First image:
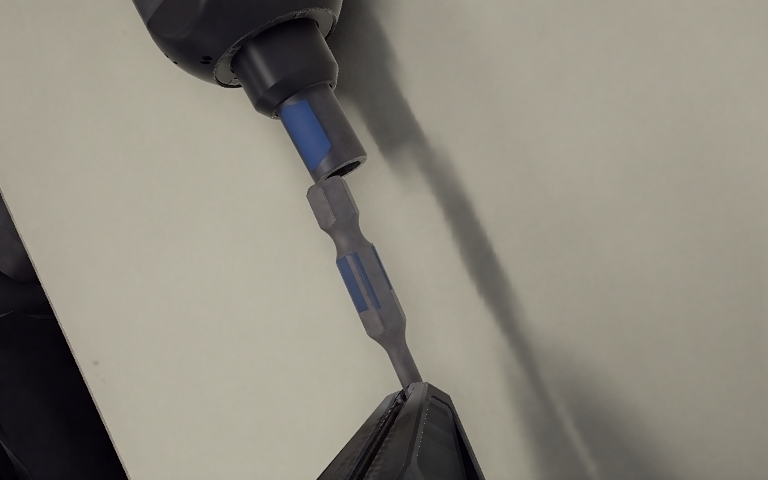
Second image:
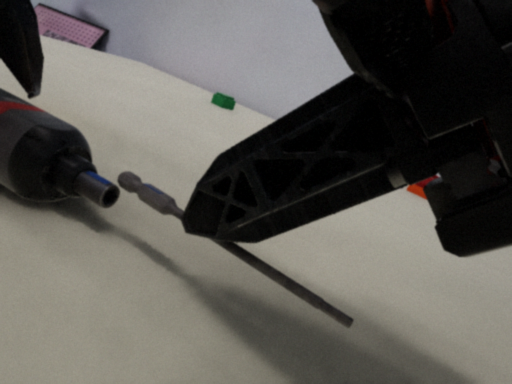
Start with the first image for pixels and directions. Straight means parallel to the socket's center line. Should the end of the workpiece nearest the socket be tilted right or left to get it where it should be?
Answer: left
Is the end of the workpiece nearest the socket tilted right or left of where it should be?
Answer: right
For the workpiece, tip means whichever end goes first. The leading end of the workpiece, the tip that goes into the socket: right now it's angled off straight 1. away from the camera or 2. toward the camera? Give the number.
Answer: 2
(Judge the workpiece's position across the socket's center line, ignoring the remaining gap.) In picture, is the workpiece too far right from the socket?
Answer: No
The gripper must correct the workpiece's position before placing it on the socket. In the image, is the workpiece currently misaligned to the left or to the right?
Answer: To the left
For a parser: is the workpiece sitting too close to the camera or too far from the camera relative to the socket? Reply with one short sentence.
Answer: It is too close to the camera.
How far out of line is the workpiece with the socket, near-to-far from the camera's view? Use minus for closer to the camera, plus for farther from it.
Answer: -8.5 mm
